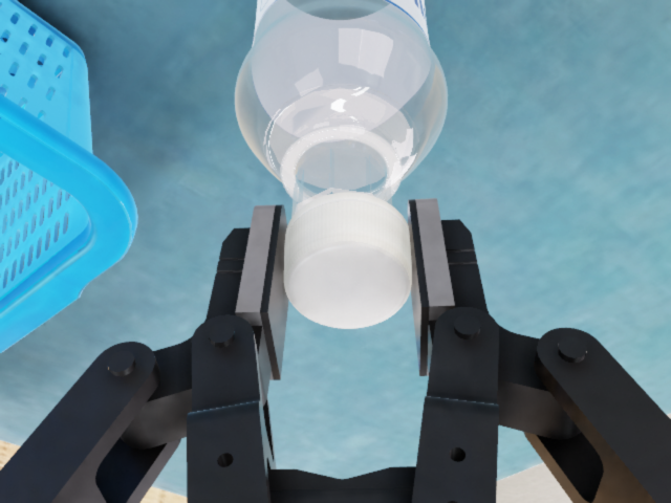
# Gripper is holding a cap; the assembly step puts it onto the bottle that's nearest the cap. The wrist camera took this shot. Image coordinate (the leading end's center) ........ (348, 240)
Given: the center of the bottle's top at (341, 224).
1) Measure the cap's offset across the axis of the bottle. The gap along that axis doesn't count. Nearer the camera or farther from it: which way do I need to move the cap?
Nearer the camera.
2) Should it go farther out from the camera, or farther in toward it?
Farther in toward the camera, 3 mm.
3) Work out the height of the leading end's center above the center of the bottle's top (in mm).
3 mm
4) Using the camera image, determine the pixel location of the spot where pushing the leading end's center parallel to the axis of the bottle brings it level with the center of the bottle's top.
(347, 231)
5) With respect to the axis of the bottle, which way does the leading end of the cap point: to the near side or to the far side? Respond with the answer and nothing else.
Far side
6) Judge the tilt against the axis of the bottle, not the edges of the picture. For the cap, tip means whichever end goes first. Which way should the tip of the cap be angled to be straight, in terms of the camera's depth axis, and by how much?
Toward the camera, 7.4°
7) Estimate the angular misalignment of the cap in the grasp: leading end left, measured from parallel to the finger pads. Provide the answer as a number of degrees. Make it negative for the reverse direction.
-0.1
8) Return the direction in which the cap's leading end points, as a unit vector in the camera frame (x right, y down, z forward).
[0.02, -0.68, 0.74]
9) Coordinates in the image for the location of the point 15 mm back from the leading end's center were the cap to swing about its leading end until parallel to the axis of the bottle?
(348, 289)
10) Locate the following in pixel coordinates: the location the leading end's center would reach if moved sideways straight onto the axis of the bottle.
(341, 233)
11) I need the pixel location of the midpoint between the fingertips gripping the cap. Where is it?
(347, 247)
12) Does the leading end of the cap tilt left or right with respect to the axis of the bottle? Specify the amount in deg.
Right, 0.7°
